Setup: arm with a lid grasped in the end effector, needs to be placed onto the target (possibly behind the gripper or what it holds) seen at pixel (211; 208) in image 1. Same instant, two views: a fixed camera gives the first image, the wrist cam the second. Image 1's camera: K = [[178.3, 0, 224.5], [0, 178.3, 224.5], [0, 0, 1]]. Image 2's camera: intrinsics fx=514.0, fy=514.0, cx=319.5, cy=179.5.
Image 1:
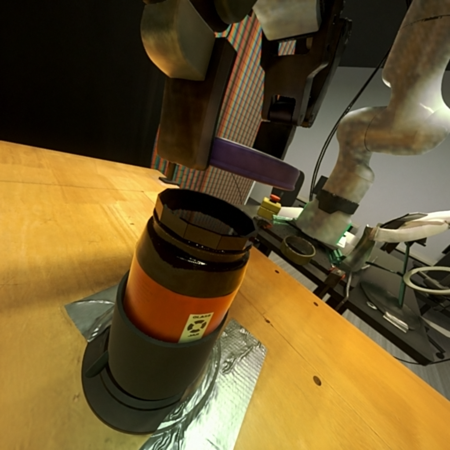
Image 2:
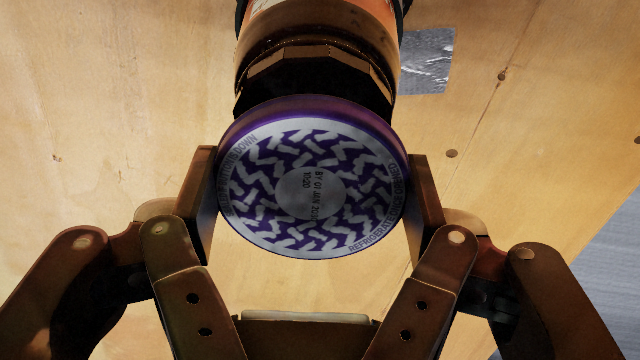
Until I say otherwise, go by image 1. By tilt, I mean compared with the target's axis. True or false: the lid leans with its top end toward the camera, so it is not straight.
False

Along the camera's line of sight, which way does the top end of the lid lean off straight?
Away from the camera

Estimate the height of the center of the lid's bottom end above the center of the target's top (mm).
25

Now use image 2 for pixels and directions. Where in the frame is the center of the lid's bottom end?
(311, 177)

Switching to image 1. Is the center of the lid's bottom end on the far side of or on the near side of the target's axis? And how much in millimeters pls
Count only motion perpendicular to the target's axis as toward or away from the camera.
1 mm to the near side

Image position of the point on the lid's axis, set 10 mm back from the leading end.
(238, 149)

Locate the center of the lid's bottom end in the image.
(231, 168)

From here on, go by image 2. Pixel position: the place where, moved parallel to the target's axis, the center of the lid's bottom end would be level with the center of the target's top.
(314, 130)

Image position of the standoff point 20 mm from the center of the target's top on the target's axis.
(309, 161)

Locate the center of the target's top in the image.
(312, 125)

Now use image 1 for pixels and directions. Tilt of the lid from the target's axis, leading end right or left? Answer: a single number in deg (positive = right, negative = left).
3.5

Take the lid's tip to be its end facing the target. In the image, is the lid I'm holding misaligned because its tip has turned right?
Yes

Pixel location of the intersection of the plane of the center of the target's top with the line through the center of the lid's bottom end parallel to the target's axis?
(215, 210)

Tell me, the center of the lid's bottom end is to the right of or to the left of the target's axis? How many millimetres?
3 mm right

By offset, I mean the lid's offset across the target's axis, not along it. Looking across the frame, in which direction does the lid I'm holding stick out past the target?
To the right.

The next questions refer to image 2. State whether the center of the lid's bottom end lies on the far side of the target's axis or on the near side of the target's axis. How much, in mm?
2 mm to the far side

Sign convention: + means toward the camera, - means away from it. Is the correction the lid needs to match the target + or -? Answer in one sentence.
The correction is +.
